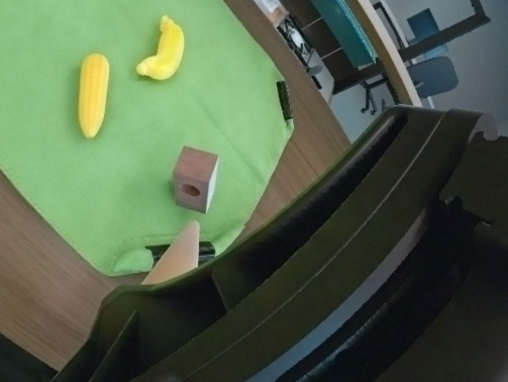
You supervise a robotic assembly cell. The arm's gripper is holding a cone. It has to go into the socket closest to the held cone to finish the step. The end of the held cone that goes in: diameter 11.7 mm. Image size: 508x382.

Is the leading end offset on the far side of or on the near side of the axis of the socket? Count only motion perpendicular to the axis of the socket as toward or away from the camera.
near side
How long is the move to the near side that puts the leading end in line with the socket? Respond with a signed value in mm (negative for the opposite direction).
-10.3
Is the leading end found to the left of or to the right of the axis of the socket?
right
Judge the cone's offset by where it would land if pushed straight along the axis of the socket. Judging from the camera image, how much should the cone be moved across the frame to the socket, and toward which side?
8.5 mm toward the left
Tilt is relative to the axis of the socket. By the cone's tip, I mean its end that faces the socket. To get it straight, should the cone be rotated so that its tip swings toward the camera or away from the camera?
Toward the camera
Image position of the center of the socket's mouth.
[190, 190]
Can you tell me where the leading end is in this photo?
[194, 221]
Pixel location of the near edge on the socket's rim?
[191, 185]
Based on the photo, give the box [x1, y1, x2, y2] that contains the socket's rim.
[179, 184, 200, 195]
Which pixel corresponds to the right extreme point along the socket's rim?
[200, 193]
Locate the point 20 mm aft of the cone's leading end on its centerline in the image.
[183, 252]
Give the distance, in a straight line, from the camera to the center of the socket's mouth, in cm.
17.6 cm
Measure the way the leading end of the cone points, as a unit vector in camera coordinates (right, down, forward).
[0.27, -0.55, 0.79]
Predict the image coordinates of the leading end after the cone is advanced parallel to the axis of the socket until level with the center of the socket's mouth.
[207, 187]
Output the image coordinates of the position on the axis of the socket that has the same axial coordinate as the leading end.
[177, 222]
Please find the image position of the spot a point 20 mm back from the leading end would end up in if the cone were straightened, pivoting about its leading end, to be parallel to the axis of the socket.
[182, 256]
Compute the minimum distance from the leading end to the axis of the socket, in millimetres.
13.4 mm
